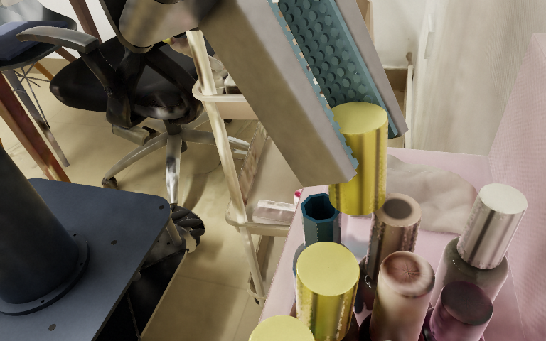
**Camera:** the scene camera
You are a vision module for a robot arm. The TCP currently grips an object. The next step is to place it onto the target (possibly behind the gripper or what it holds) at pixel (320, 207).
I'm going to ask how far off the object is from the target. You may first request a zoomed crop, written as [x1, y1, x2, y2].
[290, 90, 470, 270]
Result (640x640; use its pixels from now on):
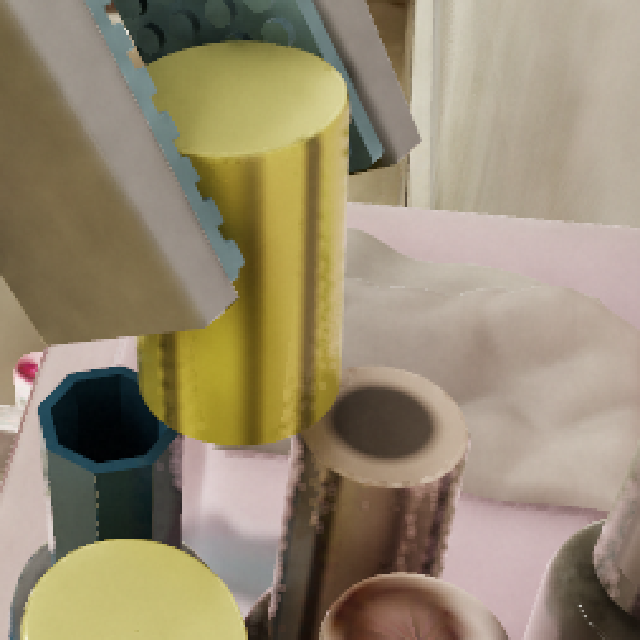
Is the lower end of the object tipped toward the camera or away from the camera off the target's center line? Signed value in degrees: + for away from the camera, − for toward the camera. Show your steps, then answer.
If it were straight, the object would be seen about 44° from end-on
It's seen about 47° from end-on
Its back end leans 47 - 44 = 3° away from the camera, so its lower end points toward the camera
Answer: -3
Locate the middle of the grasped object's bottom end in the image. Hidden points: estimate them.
(237, 378)
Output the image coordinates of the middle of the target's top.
(108, 417)
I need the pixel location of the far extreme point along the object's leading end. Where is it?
(235, 315)
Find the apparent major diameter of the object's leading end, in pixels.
202 px
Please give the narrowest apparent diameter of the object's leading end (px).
134 px
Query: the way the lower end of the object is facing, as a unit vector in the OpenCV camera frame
[0.16, 0.78, 0.61]
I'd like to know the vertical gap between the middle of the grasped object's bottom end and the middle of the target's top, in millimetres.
5.8 mm
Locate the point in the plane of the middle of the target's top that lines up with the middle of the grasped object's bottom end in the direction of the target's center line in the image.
(235, 414)
